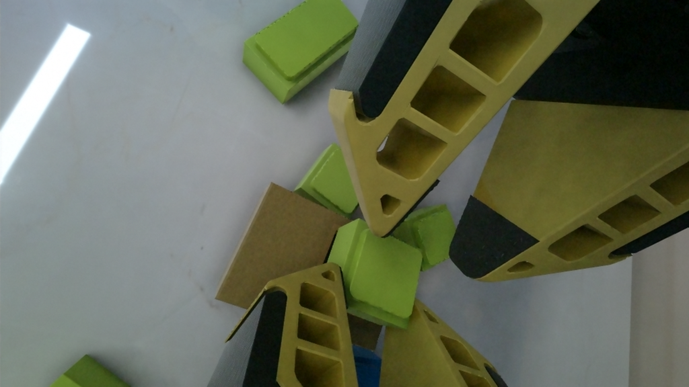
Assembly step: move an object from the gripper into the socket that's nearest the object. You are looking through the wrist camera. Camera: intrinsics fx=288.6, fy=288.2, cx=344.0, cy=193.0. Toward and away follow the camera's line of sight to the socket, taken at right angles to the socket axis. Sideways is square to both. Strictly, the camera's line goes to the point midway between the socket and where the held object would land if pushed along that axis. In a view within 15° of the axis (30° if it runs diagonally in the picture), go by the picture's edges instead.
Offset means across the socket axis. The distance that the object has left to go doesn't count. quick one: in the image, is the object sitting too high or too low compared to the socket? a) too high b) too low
a
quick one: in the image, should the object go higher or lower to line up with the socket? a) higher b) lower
b
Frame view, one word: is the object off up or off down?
up
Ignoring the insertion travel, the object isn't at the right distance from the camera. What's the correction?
Move it farther from the camera.
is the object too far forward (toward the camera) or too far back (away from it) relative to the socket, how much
too far forward, 2 mm
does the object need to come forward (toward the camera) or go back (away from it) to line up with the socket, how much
back, 2 mm
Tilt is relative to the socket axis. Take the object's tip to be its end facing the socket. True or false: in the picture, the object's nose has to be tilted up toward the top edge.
True
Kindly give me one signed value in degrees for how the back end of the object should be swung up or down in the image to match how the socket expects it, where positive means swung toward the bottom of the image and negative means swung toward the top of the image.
+11°
